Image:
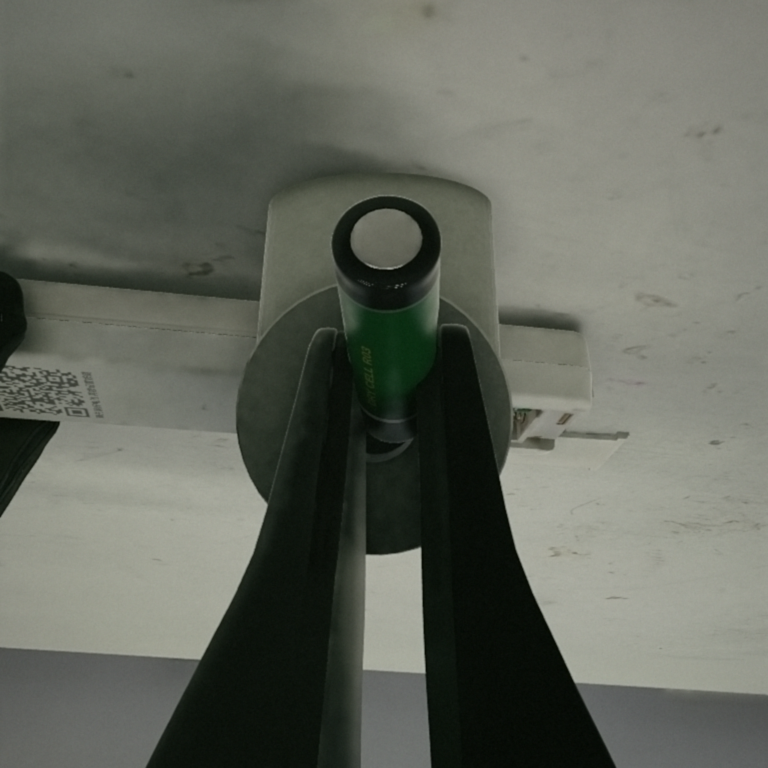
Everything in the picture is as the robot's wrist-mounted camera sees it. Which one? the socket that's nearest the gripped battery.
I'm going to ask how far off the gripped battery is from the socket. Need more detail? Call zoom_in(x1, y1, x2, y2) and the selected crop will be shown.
zoom_in(250, 250, 580, 580)
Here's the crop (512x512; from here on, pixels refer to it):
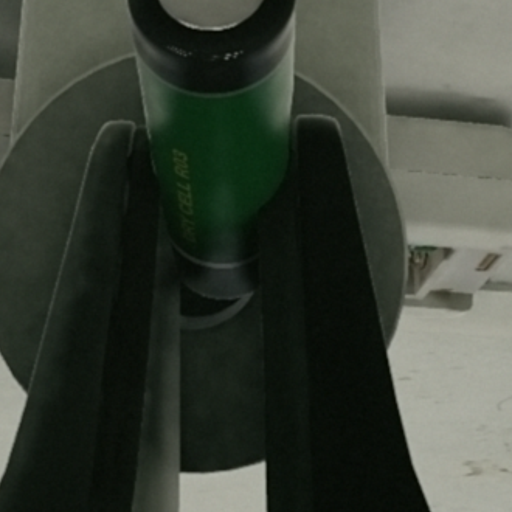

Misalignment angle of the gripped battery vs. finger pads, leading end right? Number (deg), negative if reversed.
-1

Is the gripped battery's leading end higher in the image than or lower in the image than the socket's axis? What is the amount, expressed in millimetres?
higher, 2 mm

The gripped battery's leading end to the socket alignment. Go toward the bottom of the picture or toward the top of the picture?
down

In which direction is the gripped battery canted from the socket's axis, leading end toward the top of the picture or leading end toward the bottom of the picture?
down

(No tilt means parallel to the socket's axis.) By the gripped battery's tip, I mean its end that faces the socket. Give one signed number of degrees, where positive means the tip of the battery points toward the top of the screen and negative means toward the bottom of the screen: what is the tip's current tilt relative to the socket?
-25
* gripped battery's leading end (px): (225, 252)
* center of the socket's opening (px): (191, 260)
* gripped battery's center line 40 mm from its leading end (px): (213, 16)
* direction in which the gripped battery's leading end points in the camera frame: [0.03, 0.40, 0.92]
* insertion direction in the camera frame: [0.02, -0.03, 1.00]

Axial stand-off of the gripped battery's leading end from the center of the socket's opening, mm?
Can't tell exactly from nearly end-on: probably 9 to 23 mm. A look from the side would settle it.
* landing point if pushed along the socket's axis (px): (227, 242)
